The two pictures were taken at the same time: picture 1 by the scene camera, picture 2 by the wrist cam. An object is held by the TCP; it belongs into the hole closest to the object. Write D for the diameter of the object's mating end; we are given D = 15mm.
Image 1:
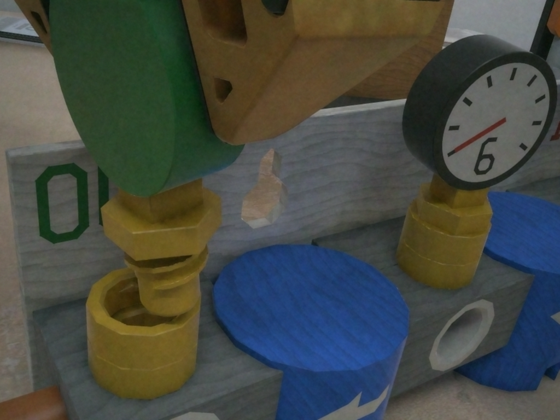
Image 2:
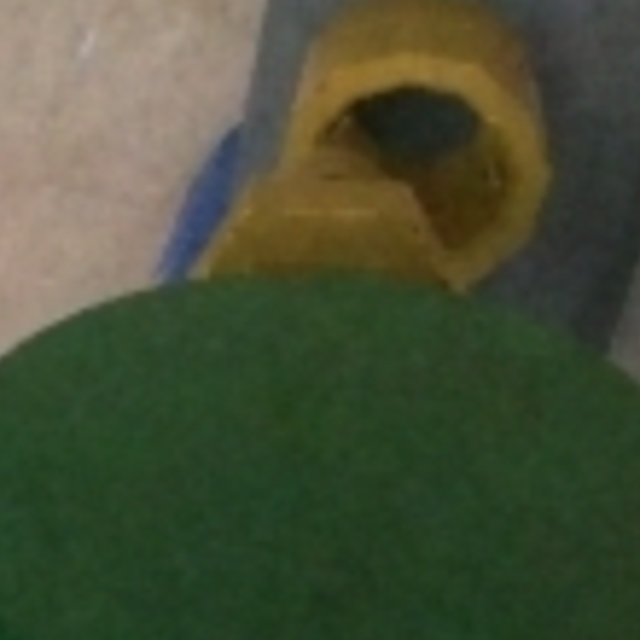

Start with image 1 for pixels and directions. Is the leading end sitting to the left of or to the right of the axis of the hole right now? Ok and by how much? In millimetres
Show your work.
Leading end at (170, 300), hole at (145, 297)
Gap along the axis ≈ 3.9 mm
Pushed straight in, it lands at (170, 312)
Its miss has a component of 25.4 px right
Scale that way ≈ 3.9 px/mm
Offset = 25.4 / 3.9 = 6.5 mm
Final answer: right, 6.5 mm

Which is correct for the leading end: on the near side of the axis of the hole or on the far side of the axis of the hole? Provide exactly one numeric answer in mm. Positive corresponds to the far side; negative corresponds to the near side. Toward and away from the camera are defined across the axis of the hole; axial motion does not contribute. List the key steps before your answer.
Image 1: leading end at (170, 300), hole at (145, 297)
Image 2: leading end at (330, 205), hole at (411, 178)
Let g be the gap along the axis, d the offset away from image 1's camera, and s the offset to the right in image 1
s ≈ 6.5 mm
In image 1 it looks -0.8 mm out along the axis: 0.78 g + 0.63 d - 0.02 s = -0.8
In image 2 it looks -8.6 mm across the axis (right is positive): 0.83 d - 0.56 s = -8.6
Solving: g = 4.0 mm, d = -6.0 mm
Final answer: -6.0
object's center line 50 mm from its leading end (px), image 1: (154, 117)
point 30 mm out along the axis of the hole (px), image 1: (147, 199)
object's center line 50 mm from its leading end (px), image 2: (316, 481)
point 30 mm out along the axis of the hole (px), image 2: (401, 330)
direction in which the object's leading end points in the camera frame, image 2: [0.05, -0.29, 0.95]
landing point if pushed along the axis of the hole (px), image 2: (333, 189)
